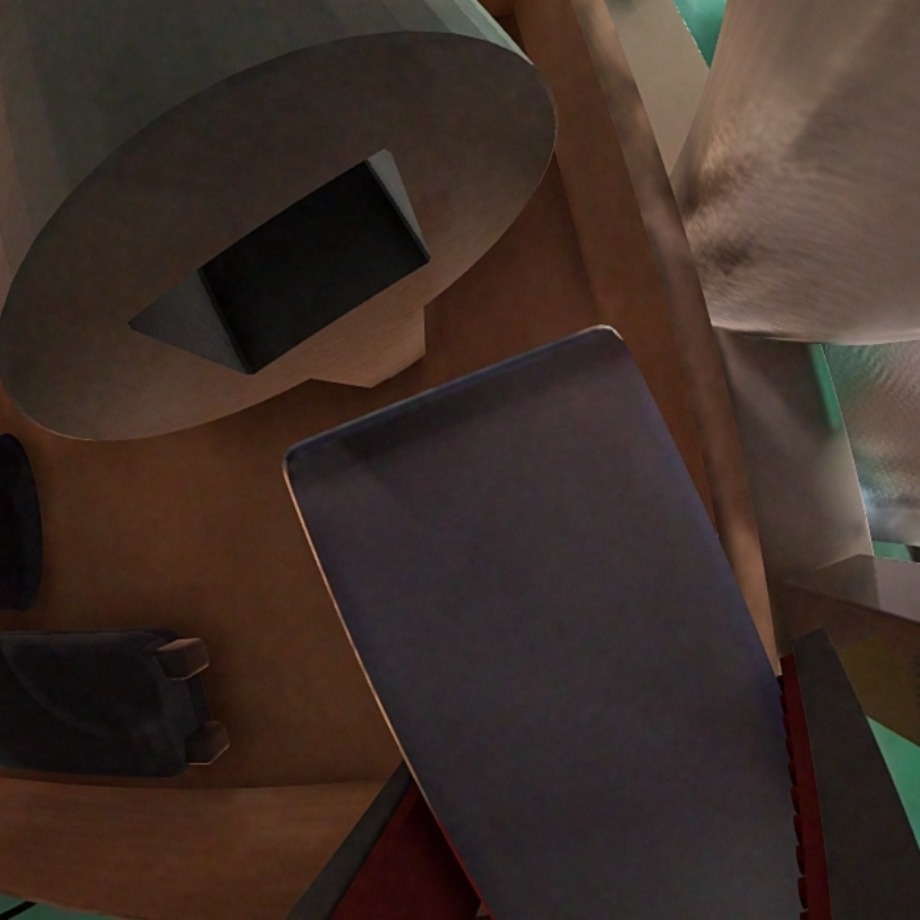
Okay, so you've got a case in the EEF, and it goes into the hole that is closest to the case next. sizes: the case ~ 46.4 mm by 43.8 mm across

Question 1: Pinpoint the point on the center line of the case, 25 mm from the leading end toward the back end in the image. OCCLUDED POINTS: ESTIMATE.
x=514, y=577

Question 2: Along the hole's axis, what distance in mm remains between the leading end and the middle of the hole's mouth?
33.5 mm

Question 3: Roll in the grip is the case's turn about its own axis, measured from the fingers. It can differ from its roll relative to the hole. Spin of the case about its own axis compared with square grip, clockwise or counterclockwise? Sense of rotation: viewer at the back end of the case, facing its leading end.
clockwise

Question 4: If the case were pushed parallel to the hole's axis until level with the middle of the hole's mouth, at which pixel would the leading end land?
x=341, y=247

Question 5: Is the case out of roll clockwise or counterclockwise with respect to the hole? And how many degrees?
clockwise, 10 degrees

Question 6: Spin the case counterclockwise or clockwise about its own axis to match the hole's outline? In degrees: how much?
counterclockwise, 10 degrees

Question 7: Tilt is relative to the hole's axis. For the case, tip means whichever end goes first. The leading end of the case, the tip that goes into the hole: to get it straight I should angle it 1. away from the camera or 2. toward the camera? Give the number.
2

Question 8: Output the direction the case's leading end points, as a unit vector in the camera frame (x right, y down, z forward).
[-0.40, -0.90, 0.19]

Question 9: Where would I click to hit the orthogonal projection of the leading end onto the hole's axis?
x=400, y=455

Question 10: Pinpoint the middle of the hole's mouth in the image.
x=302, y=284

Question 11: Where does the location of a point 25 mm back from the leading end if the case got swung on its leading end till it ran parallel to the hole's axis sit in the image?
x=534, y=565

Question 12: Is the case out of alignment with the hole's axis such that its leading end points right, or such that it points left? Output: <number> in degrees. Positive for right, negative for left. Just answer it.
8

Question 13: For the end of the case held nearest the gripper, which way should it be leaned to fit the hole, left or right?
right

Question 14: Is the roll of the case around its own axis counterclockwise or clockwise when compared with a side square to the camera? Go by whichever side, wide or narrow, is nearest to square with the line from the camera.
clockwise

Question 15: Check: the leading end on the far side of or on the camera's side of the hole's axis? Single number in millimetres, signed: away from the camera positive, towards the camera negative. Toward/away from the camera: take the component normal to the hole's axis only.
-4.7

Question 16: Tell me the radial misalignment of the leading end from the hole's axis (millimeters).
9.9 mm
